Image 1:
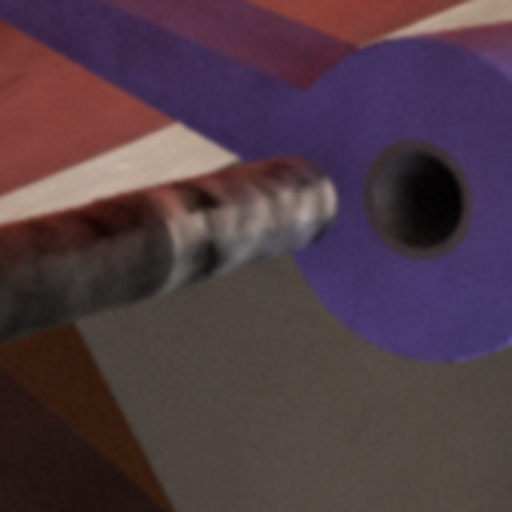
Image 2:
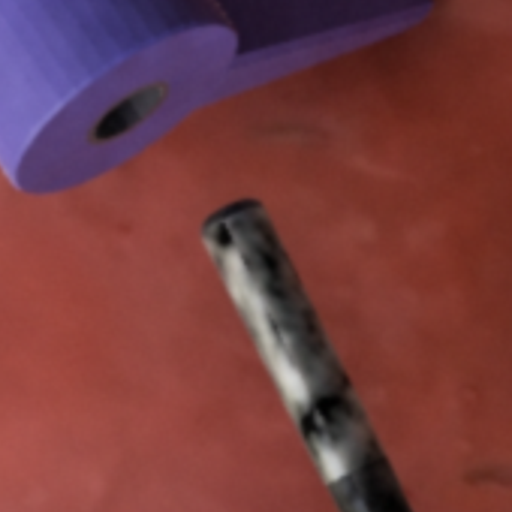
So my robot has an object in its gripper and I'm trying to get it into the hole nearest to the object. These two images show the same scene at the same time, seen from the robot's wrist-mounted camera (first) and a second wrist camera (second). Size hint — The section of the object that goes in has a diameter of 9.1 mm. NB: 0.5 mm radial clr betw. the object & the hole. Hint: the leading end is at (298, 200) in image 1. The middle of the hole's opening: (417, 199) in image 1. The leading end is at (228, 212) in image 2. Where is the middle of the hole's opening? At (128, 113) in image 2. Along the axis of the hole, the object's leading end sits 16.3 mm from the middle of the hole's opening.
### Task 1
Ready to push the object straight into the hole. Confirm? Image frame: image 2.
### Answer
Not yet. Swing the object's rear end 8° right, pivoting on its leading end. Move the object 3.4 mm left and 3.5 mm to the near side. Then guide it straight in.
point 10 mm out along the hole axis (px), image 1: (370, 213)
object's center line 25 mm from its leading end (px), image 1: (190, 230)
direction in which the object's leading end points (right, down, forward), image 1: [0.54, -0.01, 0.84]
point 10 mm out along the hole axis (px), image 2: (174, 180)
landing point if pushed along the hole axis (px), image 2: (155, 105)
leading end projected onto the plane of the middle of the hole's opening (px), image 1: (377, 180)

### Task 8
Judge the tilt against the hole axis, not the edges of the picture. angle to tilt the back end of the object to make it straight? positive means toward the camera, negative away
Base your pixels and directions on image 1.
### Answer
-8°
